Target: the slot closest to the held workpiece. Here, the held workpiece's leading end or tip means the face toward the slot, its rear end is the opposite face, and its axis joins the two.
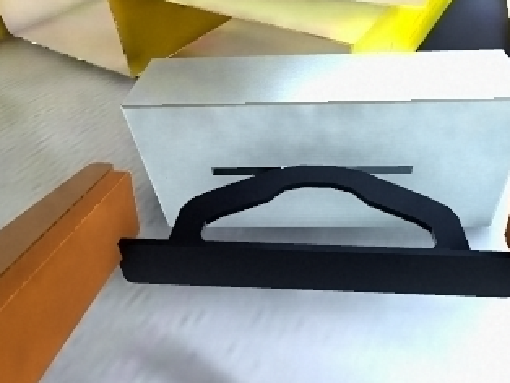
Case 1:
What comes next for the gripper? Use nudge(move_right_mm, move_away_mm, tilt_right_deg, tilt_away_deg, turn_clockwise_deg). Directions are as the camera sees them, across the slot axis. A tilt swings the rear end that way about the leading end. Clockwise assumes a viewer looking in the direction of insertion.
nudge(-1.8, 14.1, 1, 5, -2)
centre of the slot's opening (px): (310, 170)
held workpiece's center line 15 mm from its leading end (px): (317, 223)
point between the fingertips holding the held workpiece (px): (317, 205)
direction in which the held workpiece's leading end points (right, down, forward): [0.05, -0.53, 0.85]
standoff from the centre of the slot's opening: 12.8 mm
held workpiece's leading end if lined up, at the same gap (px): (309, 210)
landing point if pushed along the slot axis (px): (318, 128)
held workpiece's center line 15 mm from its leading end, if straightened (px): (318, 228)
